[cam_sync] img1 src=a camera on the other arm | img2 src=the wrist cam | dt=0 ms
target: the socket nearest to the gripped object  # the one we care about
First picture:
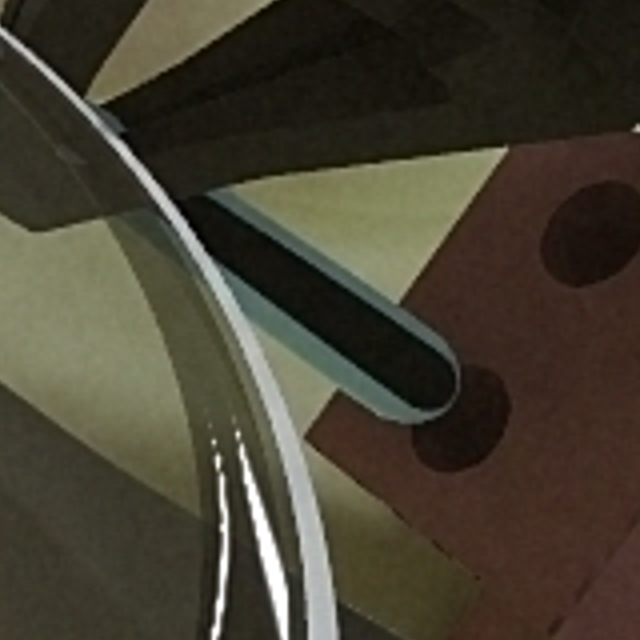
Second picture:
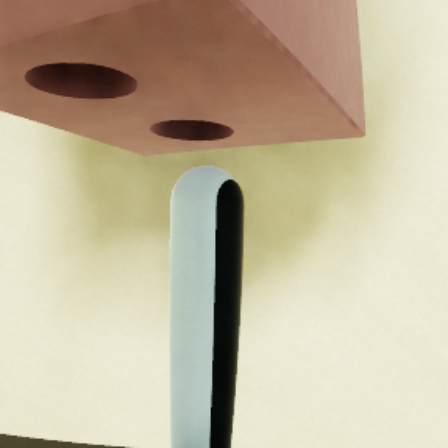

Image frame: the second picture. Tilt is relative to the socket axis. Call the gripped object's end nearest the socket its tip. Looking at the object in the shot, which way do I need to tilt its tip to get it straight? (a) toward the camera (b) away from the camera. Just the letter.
a
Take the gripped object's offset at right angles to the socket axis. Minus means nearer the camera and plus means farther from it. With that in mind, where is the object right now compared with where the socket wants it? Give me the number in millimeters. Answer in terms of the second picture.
-3.2 mm
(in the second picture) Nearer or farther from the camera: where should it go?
farther
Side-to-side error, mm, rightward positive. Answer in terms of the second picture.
3.2 mm
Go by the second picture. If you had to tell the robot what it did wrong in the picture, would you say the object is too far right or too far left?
I'd say it's too far right.
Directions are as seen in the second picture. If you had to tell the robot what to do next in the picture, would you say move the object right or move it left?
I'd say move it left.
